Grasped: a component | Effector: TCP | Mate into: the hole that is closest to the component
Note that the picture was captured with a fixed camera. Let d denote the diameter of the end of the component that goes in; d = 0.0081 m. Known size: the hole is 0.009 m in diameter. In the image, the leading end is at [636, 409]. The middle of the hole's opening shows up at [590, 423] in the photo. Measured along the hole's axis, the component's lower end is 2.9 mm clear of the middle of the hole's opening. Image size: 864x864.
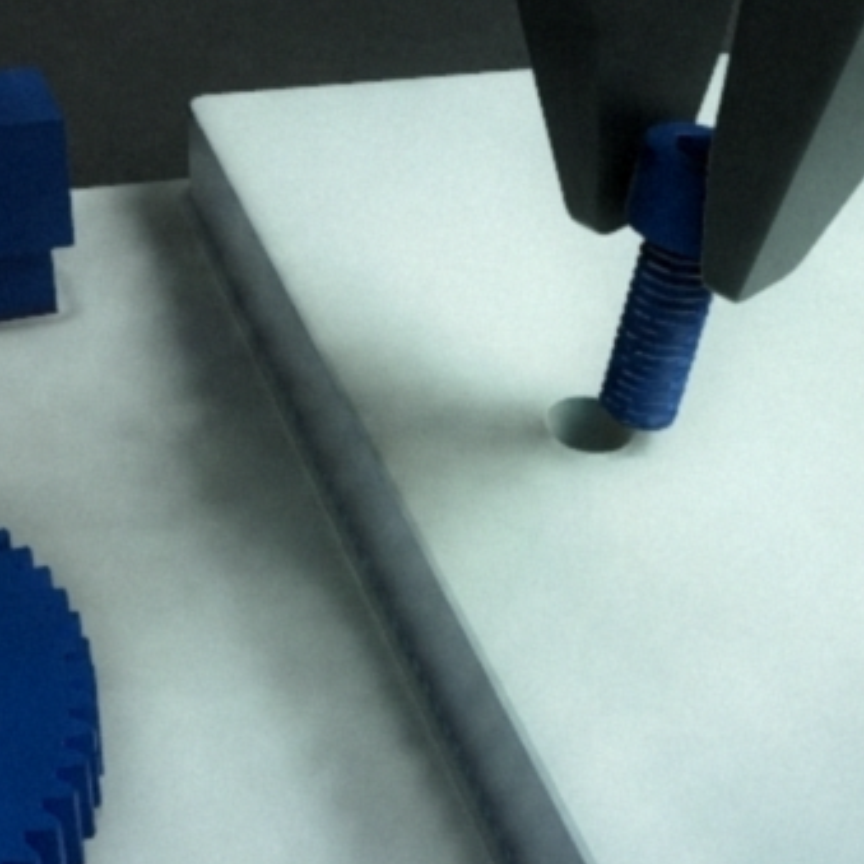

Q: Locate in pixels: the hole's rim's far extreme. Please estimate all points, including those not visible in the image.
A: [595, 397]
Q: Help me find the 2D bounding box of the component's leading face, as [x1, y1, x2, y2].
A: [597, 387, 675, 432]
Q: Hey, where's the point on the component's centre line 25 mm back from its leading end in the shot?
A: [702, 183]
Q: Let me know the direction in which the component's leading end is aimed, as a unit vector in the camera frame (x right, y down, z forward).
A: [-0.21, 0.80, 0.56]
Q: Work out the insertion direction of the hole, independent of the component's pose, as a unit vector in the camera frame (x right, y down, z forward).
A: [-0.13, 0.75, 0.65]
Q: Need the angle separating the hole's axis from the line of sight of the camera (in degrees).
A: 52 deg
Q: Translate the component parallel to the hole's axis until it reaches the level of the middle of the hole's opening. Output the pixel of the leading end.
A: [631, 431]
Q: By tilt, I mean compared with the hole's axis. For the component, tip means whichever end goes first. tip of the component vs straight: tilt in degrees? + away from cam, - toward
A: -7°
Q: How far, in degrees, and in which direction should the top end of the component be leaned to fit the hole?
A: 4° to the left
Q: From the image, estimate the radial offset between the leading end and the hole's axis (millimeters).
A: 4.4 mm
